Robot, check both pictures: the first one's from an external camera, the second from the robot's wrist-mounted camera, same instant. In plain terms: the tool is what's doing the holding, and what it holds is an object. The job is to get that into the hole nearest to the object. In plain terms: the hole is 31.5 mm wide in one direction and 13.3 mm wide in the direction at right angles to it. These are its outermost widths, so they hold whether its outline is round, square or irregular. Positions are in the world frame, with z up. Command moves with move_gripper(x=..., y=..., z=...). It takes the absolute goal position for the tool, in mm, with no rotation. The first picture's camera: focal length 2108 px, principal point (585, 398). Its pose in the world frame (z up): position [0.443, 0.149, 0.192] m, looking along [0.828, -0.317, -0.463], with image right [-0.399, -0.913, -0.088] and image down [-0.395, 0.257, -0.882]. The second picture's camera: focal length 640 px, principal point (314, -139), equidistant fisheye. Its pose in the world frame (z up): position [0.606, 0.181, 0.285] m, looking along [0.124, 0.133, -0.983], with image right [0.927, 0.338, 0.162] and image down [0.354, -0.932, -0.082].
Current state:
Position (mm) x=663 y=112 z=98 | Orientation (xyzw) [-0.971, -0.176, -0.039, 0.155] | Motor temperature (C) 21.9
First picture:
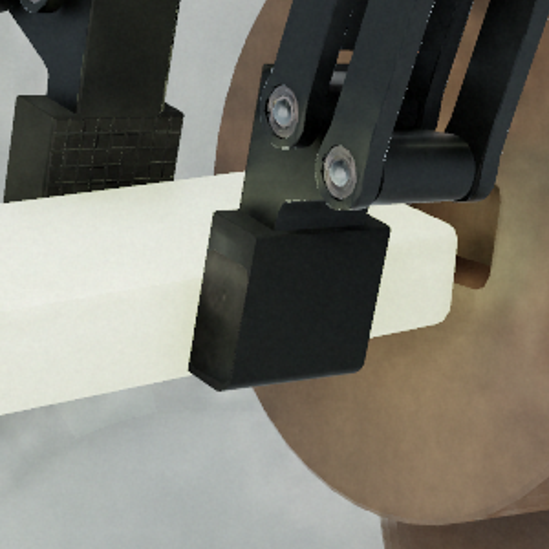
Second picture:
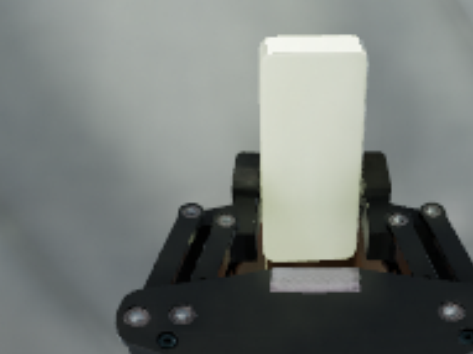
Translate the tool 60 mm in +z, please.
move_gripper(x=663, y=112, z=158)
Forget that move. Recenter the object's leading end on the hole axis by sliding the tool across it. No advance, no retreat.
move_gripper(x=664, y=111, z=101)
